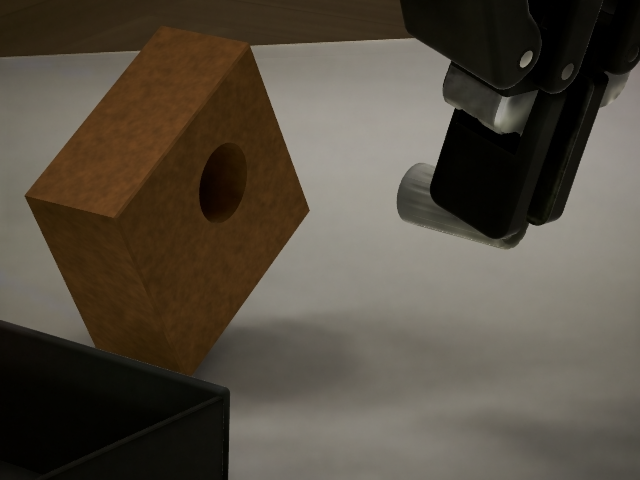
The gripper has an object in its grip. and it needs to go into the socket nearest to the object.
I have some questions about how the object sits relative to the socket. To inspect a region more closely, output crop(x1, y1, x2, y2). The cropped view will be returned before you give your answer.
crop(100, 0, 430, 330)
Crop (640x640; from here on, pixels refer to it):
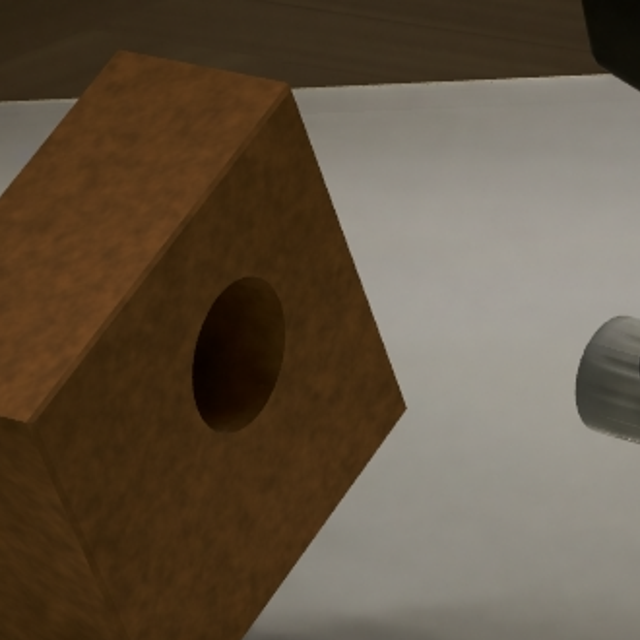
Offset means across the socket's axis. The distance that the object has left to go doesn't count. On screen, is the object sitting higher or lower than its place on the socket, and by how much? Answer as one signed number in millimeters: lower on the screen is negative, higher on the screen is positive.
+8 mm
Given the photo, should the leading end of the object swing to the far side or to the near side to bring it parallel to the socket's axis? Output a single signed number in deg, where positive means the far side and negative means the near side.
-6
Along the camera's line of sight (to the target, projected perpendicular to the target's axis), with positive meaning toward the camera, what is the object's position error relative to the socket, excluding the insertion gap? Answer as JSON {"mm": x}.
{"mm": -9}
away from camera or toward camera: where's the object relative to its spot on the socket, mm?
away from camera, 9 mm
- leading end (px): (610, 373)
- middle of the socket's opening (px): (239, 355)
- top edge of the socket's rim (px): (257, 276)
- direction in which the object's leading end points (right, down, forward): [-0.77, -0.24, 0.60]
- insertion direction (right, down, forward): [-0.83, -0.20, 0.51]
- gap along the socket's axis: 46 mm
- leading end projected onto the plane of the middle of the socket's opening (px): (293, 302)
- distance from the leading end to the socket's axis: 12 mm
